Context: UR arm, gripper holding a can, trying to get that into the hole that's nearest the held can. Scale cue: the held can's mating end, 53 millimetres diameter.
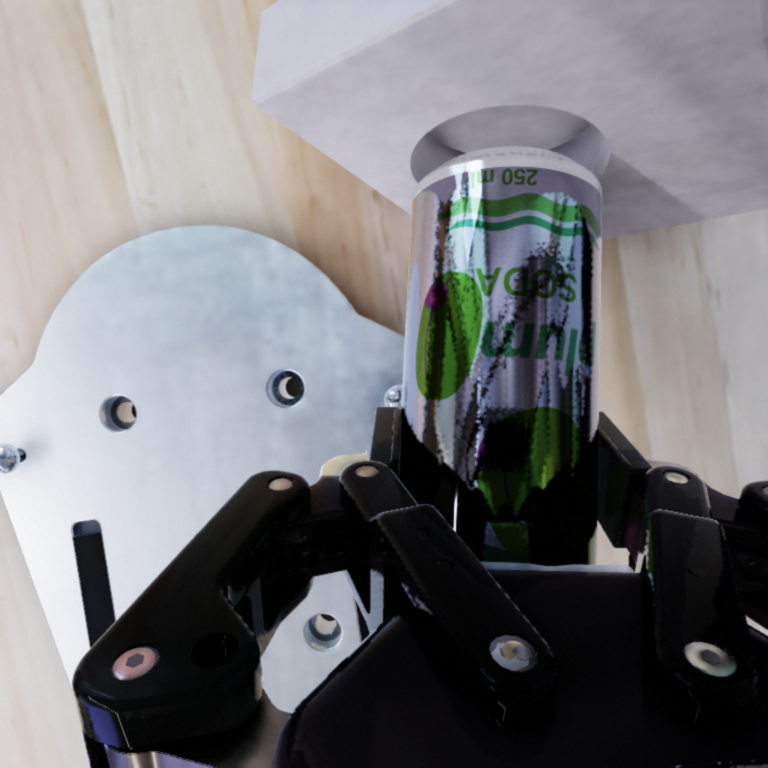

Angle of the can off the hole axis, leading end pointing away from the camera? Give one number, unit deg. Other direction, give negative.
-4

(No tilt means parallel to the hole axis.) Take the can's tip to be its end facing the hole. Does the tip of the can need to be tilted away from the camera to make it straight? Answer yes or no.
yes

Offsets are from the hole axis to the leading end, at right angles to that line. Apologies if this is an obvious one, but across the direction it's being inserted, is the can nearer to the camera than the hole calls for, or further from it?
further
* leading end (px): (504, 184)
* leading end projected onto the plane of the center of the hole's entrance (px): (504, 174)
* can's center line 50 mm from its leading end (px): (498, 355)

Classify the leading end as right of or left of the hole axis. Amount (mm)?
left, 0.4 mm
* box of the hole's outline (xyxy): [410, 104, 609, 211]
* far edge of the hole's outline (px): (504, 211)
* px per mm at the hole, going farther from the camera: 1.9
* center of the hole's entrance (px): (506, 167)
